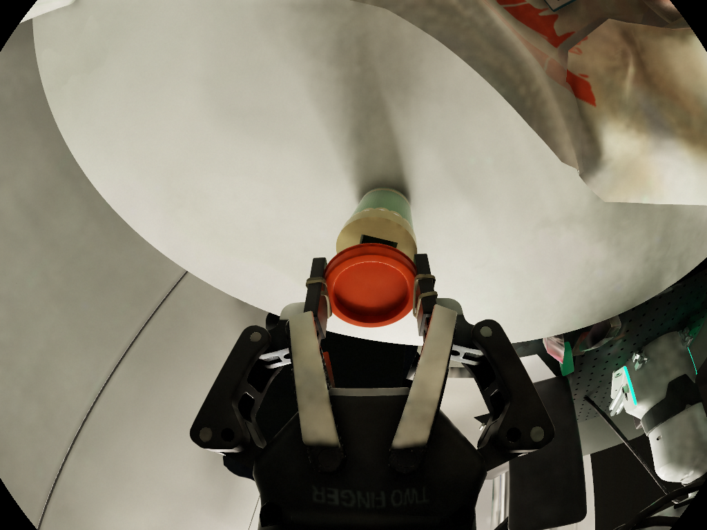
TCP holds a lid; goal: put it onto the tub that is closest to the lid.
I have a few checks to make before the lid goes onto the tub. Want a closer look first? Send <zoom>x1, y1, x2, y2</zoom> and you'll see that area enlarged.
<zoom>280, 170, 470, 360</zoom>
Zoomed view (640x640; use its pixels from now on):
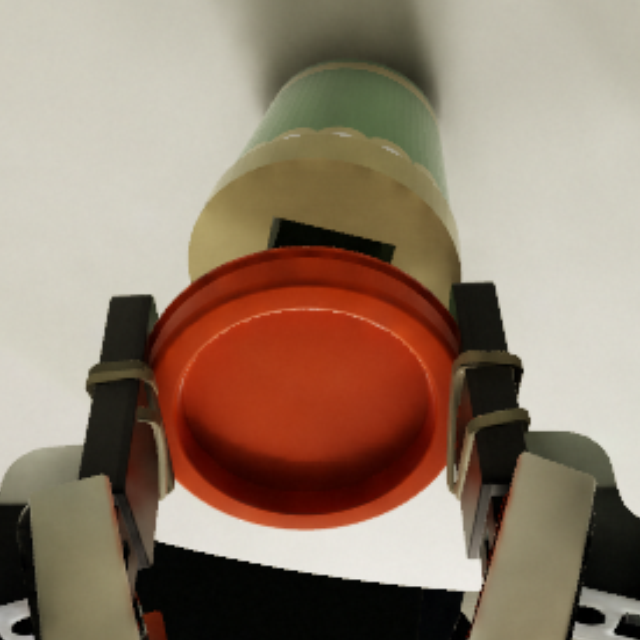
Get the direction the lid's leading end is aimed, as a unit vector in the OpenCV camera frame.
[0.04, -0.55, 0.83]
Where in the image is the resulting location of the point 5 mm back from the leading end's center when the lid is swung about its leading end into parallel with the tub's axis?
(300, 412)
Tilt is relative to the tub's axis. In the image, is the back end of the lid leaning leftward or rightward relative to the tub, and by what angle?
Rightward, 8°
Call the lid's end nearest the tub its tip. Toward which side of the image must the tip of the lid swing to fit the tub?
Right
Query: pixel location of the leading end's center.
(305, 390)
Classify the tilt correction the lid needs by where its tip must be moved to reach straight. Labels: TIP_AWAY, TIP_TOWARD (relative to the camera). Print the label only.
TIP_TOWARD
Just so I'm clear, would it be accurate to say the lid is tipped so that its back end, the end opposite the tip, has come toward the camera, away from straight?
Yes
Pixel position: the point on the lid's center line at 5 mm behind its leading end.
(305, 410)
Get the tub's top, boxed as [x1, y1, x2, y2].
[188, 158, 460, 380]
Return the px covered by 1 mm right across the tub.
6.0
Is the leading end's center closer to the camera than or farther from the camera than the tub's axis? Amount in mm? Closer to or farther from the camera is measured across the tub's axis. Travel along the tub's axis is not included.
7.0 mm farther
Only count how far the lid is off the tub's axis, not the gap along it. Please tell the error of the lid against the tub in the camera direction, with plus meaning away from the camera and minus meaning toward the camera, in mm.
+7.0 mm
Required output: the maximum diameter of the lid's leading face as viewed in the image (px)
330
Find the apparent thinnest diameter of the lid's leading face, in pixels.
261
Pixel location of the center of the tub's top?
(322, 278)
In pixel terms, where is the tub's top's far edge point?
(301, 377)
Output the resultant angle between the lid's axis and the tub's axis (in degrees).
11
